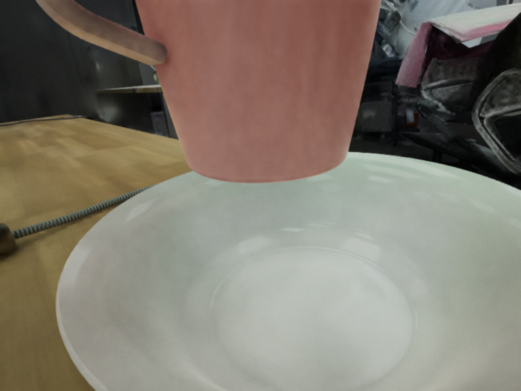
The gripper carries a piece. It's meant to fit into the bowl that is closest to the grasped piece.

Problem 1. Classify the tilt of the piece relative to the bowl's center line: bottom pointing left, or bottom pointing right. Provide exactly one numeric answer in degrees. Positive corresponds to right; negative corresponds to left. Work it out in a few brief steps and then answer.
Bottom at (266, 158)
30 mm back along its center line: (261, 55)
If it were straight, that would be at (258, 55)
The difference has a component of 3.1 px right
At about 3.53 px/mm, that's 3.1 / 3.53 = 0.9 mm
Its tail end leans asin(0.9 / 30) = 2° that way, so its bottom points left
Final answer: -2
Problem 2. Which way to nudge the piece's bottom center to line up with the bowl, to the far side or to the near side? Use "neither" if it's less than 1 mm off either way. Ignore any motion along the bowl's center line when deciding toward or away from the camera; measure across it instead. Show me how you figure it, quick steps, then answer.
Bottom at (266, 158), bowl at (303, 207)
Gap along the axis ≈ 22.1 mm
Pushed straight in, it lands at (271, 219)
Its miss has a component of 10.1 px to the near side
Scale that way ≈ 1.23 px/mm
Offset = 10.1 / 1.23 = 8.2 mm
Final answer: Far side
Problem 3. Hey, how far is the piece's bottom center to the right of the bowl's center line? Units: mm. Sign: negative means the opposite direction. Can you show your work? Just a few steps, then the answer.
Bottom at (266, 158), bowl at (303, 207)
Gap along the axis ≈ 22.1 mm
Pushed straight in, it lands at (271, 219)
Its miss has a component of 33.1 px left
Scale that way ≈ 2.78 px/mm
Offset = 33.1 / 2.78 = 11.9 mm
Final answer: -11.9
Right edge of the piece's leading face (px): (344, 155)
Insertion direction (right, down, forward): [0.08, 0.92, 0.38]
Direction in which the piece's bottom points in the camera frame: [0.05, 0.92, 0.39]
